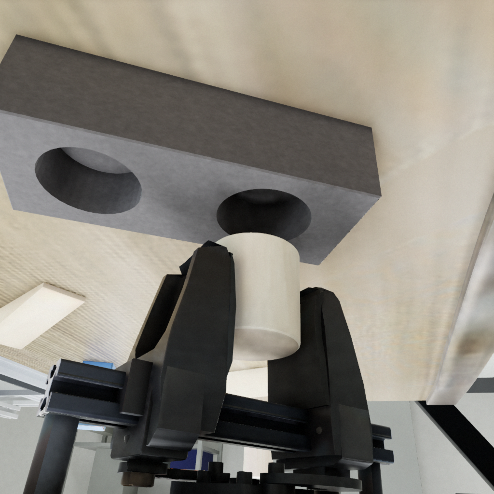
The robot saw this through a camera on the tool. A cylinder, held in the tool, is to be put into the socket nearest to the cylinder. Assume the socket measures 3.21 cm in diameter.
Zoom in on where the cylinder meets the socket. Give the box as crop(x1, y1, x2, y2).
crop(120, 130, 360, 370)
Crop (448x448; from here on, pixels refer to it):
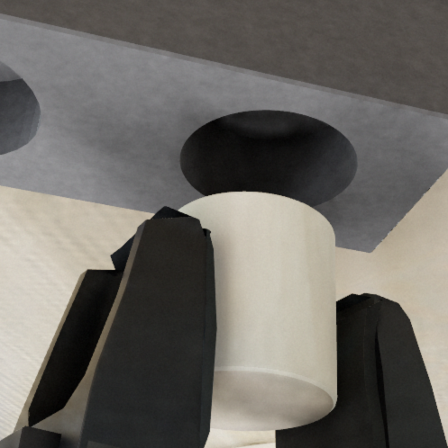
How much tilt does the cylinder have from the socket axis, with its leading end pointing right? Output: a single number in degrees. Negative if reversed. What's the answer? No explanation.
0
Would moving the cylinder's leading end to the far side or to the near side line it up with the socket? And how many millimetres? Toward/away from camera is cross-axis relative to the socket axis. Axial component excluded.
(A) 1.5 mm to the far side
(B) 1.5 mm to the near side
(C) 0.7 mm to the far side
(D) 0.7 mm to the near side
B
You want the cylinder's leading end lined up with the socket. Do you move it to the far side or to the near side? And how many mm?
1.5 mm to the near side
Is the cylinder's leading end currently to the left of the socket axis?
Yes
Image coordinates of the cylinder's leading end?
(250, 236)
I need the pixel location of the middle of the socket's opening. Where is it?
(268, 166)
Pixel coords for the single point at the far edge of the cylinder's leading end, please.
(249, 275)
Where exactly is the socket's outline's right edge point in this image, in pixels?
(357, 169)
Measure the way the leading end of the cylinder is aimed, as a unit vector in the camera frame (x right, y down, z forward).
[0.05, -0.85, 0.52]
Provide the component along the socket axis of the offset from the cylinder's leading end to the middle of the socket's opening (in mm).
14.0
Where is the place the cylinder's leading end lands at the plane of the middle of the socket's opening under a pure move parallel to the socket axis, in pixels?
(253, 170)
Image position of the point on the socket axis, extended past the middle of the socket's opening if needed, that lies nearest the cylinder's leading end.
(265, 233)
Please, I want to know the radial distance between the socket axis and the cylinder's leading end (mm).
3.1
